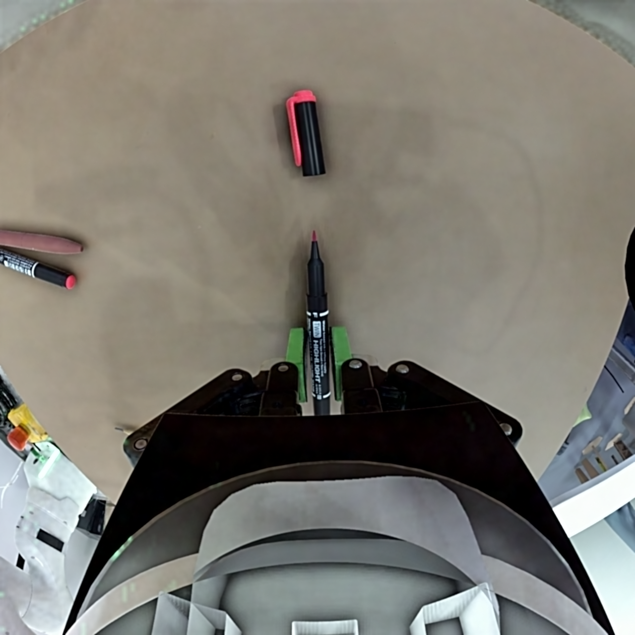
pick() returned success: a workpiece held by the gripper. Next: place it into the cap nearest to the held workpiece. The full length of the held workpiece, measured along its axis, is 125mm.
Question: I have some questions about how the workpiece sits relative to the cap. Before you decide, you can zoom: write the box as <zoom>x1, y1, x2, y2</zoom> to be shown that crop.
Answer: <zoom>240, 150, 380, 290</zoom>
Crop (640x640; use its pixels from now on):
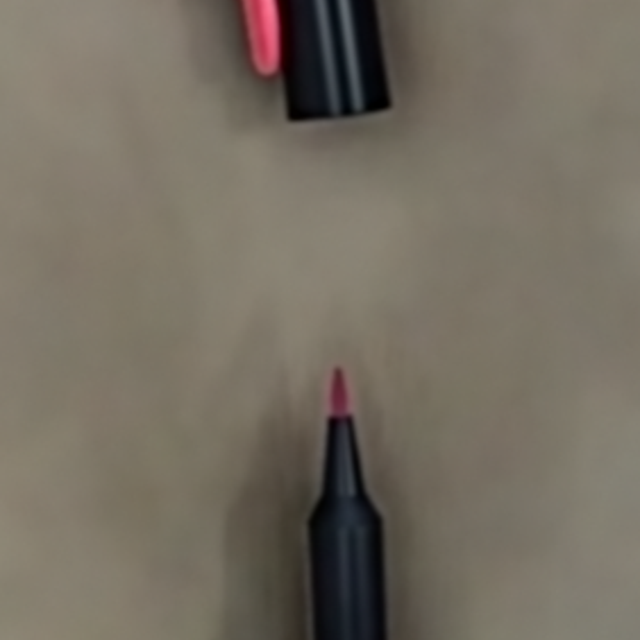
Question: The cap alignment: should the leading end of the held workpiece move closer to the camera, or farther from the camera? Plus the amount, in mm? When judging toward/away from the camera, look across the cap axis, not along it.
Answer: Unclear from this view: somewhere between 4.0 mm closer and 12.0 mm farther. A closer look or another angle would help.
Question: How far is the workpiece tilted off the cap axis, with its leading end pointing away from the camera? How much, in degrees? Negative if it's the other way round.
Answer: 7
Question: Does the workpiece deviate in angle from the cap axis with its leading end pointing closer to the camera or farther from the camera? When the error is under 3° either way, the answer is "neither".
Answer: Farther
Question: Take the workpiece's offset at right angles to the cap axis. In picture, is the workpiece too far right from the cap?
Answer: No
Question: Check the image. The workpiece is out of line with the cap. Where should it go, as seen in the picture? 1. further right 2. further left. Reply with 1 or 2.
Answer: 1
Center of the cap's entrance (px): (340, 114)
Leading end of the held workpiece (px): (337, 367)
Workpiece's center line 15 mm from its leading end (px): (344, 507)
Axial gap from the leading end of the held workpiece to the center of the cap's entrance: 25.9 mm
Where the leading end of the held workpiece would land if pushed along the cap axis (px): (302, 121)
